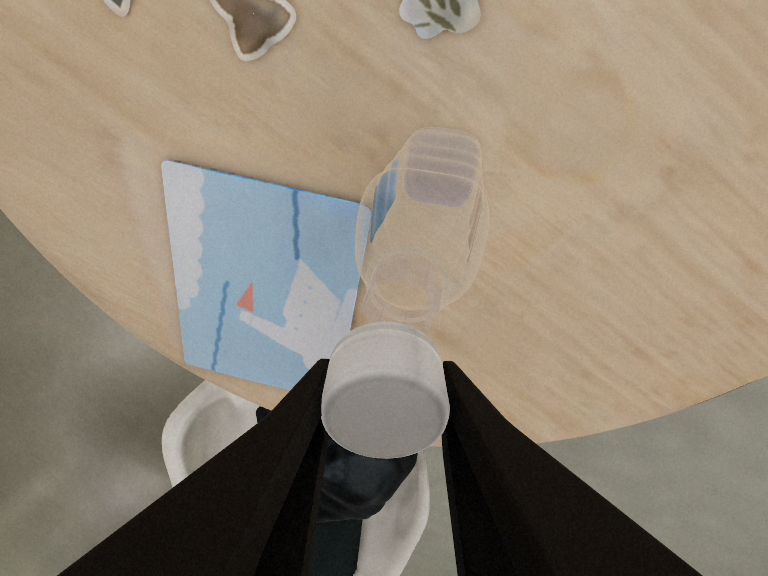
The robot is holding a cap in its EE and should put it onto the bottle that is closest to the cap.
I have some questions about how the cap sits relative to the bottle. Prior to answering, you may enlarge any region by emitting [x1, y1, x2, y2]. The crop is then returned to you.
[240, 210, 490, 460]
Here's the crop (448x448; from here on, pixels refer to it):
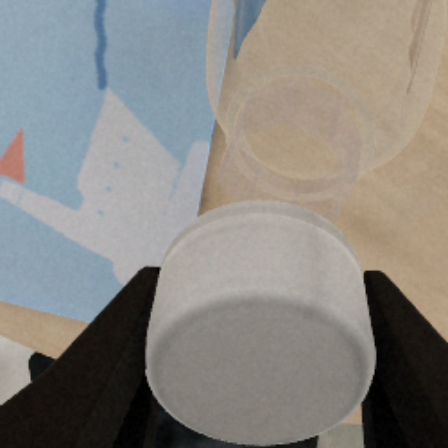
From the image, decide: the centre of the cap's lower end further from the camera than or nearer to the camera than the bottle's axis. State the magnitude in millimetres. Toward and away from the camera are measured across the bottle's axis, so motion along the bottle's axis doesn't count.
2.0 mm further
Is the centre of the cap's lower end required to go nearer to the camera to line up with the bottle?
Yes
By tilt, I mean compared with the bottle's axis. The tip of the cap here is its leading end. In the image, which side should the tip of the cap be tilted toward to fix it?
Right
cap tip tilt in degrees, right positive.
-10
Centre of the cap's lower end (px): [261, 272]
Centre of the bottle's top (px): [285, 178]
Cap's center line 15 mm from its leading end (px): [259, 342]
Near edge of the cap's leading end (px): [282, 196]
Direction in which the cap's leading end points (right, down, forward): [0.02, -0.51, 0.86]
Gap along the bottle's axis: 24.9 mm
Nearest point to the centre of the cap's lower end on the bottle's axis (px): [261, 262]
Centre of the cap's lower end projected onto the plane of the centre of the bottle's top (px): [284, 187]
